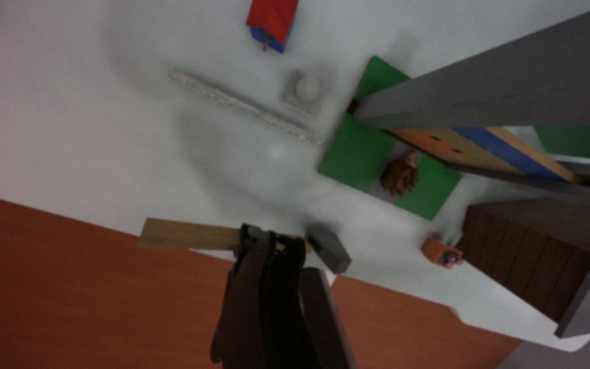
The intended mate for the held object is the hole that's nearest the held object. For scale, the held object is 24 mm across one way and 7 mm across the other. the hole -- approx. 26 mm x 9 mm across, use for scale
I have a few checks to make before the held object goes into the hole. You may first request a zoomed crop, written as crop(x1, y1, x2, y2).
crop(280, 210, 380, 310)
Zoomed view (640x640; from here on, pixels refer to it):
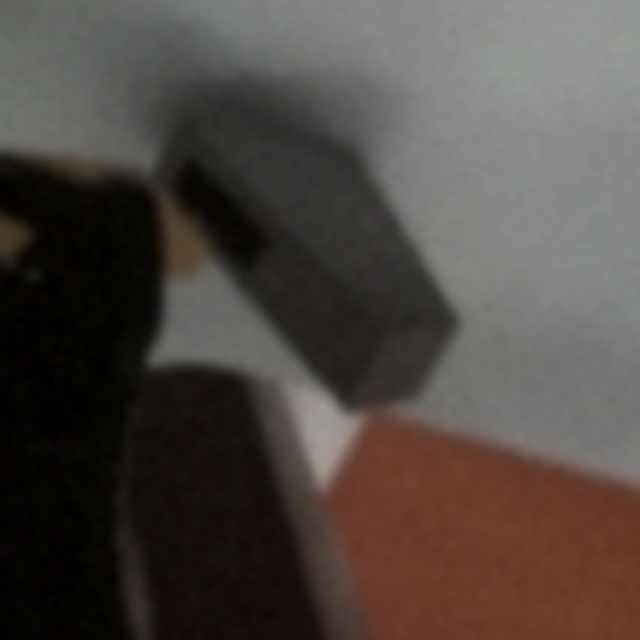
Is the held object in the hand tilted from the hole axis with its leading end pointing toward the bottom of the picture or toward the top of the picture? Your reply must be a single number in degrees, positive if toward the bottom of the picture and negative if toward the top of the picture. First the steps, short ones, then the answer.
Leading end at [165, 220]
10 mm back along its center line: [125, 217]
If it were straight, that would be at [125, 223]
The difference has a component of 5.9 px toward the top of the picture
At about 5.99 px/mm, that's 5.9 / 5.99 = 1.0 mm
Its tail end leans asin(1.0 / 10) = 6° that way, so its leading end points toward the bottom of the picture
=> +6
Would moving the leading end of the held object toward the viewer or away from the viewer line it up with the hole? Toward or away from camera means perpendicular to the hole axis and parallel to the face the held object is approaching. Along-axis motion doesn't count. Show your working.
Leading end at [165, 220], hole at [217, 212]
Gap along the axis ≈ 21.8 mm
Pushed straight in, it lands at [246, 215]
Its miss has a component of 27.9 px toward the viewer
Scale that way ≈ 3.75 px/mm
Offset = 27.9 / 3.75 = 7.4 mm
=> away
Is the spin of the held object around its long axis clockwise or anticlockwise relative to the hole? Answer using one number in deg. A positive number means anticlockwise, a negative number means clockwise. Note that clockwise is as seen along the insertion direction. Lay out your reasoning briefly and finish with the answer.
Across its leading end, its midline runs from [157, 236] to [174, 204]
Matched to the hole, that would run from [156, 236] to [174, 204]
So it's rolled about 1° anticlockwise
=> +1
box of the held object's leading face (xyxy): [123, 163, 212, 282]
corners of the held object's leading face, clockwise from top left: [140, 163], [212, 249], [193, 282], [123, 194]
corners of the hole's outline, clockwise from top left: [189, 152], [269, 239], [249, 276], [171, 187]
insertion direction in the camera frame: [0.76, 0.17, 0.63]
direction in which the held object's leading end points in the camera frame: [0.75, 0.27, 0.60]
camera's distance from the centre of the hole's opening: 23.8 cm
